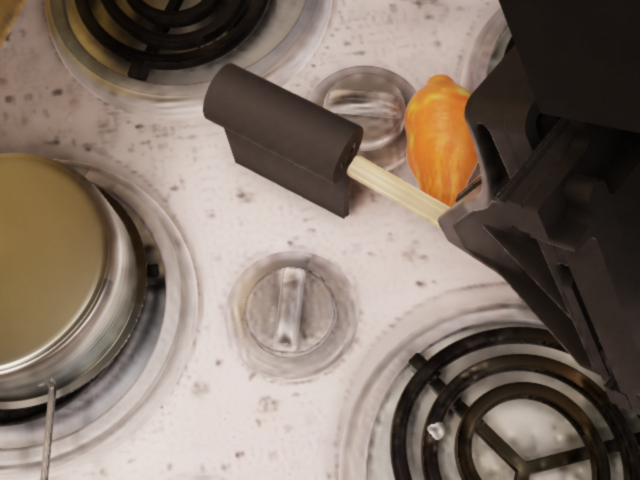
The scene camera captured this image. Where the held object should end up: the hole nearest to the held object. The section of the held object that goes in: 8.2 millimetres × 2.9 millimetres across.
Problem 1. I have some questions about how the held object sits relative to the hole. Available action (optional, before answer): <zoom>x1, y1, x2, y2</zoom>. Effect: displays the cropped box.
<zoom>320, 120, 420, 220</zoom>
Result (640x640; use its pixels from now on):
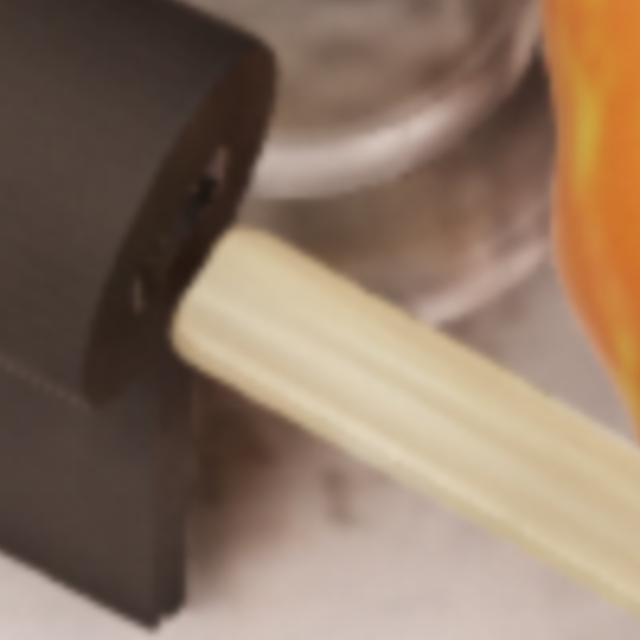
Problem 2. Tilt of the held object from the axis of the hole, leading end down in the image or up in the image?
Up
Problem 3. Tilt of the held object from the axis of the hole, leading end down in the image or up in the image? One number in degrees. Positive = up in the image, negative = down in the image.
3.0
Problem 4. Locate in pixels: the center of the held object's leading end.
[200, 279]
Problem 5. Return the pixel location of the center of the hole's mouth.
[181, 228]
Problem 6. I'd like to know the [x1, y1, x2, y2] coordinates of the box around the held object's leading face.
[162, 213, 237, 344]
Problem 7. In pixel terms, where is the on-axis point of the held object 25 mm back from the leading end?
[586, 499]
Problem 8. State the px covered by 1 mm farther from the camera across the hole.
4.1
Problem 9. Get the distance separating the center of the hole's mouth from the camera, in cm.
29.4 cm
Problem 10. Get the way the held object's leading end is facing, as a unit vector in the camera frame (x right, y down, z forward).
[-0.86, -0.50, 0.10]
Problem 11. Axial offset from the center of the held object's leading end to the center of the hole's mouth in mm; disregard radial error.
2.5 mm
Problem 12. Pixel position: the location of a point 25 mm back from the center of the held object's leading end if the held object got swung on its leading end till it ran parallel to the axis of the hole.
[593, 476]
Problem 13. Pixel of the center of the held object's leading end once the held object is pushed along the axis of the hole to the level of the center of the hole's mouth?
[161, 260]
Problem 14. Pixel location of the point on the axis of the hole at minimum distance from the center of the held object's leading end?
[219, 247]
